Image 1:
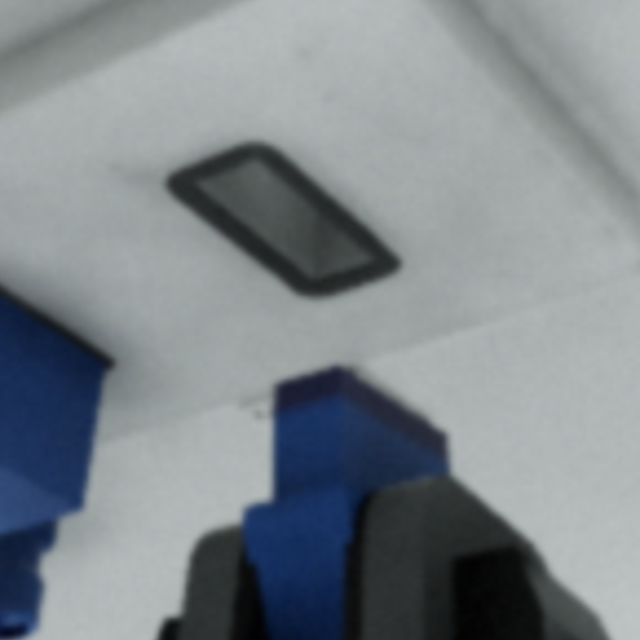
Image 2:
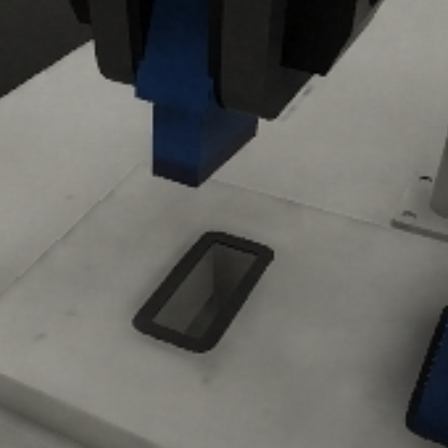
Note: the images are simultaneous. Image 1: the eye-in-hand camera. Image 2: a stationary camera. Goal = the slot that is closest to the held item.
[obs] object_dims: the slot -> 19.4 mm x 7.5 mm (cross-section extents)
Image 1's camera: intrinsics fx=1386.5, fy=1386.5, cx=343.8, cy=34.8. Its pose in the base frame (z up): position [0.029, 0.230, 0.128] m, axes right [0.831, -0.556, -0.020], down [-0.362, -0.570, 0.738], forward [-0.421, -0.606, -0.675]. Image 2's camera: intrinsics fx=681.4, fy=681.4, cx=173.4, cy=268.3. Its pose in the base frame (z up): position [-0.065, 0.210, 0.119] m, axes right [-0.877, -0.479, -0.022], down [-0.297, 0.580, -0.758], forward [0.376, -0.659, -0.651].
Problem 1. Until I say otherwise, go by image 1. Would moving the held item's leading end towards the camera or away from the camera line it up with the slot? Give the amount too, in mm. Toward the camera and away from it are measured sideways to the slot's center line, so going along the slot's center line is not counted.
towards, 4 mm
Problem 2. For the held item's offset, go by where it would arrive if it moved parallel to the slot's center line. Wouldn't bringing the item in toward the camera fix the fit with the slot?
Yes
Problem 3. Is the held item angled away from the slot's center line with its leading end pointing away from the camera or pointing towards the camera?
towards
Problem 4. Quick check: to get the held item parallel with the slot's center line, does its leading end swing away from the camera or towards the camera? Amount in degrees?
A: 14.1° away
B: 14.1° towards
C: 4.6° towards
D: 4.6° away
D
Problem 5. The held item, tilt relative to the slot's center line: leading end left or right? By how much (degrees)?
left, 2.0°
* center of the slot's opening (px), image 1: (287, 226)
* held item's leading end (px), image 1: (364, 410)
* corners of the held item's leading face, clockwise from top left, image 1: (273, 383), (339, 364), (448, 435), (386, 450)
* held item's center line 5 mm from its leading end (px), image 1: (365, 468)
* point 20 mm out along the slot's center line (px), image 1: (275, 430)
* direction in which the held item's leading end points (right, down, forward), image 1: [-0.01, -0.79, 0.61]
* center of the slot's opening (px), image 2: (207, 285)
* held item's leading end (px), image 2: (207, 153)
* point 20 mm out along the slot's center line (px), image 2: (209, 160)
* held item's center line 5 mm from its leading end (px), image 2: (209, 118)
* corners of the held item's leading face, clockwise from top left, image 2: (151, 174), (215, 123), (257, 134), (196, 188)
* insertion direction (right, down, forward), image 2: [0.02, 0.76, 0.65]
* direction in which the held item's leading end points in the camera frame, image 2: [-0.04, 0.80, 0.60]
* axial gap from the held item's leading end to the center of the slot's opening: 16 mm
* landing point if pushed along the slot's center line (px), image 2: (206, 248)
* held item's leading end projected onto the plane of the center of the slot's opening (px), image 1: (366, 251)
